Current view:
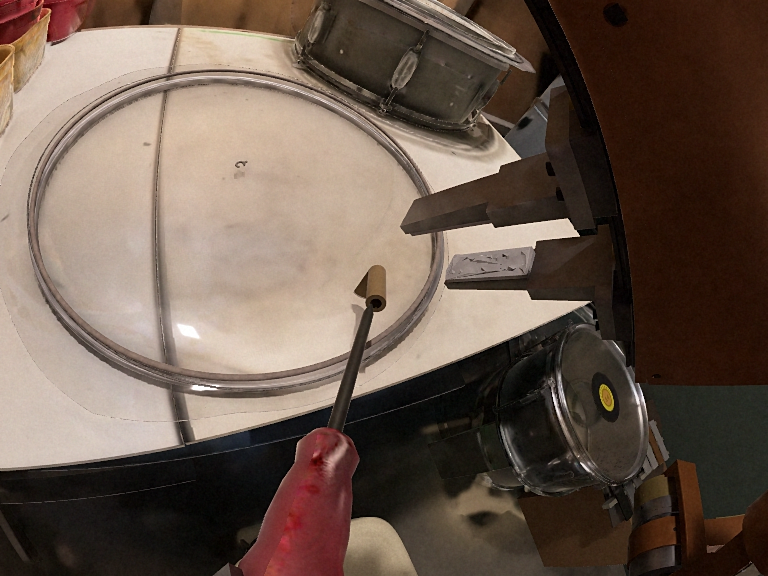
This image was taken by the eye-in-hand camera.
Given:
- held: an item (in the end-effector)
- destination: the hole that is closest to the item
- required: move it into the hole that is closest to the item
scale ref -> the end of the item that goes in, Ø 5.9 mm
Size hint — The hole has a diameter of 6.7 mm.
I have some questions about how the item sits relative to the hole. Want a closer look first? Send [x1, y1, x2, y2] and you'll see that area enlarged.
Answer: [330, 270, 430, 370]
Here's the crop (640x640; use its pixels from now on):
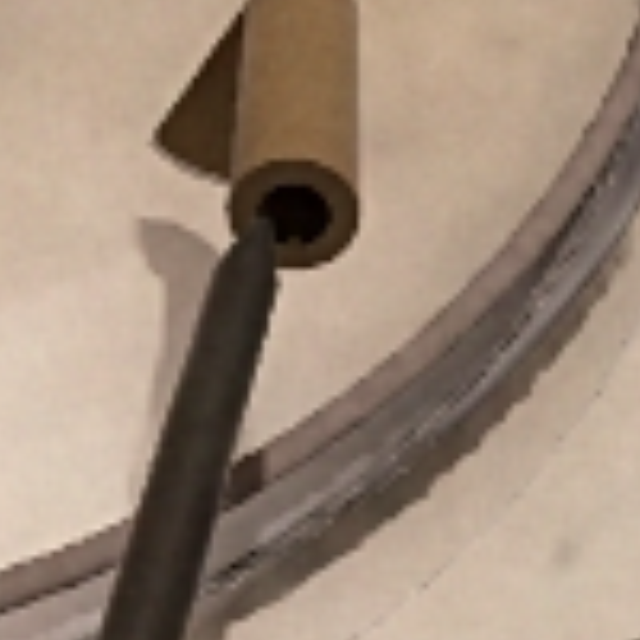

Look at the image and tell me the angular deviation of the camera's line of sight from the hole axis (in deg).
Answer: 32°

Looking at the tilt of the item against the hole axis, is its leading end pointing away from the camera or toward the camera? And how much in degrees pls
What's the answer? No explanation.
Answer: toward, 1°

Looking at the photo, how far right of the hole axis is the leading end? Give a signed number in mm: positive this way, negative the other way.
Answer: -2.8

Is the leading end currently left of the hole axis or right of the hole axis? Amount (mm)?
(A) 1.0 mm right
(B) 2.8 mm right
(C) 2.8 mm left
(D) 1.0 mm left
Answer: C

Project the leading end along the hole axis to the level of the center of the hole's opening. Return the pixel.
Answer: (263, 207)

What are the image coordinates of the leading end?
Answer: (262, 223)

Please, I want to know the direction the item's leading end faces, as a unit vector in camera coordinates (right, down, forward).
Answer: [0.12, -0.49, 0.87]

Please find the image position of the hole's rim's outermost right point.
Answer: (331, 217)
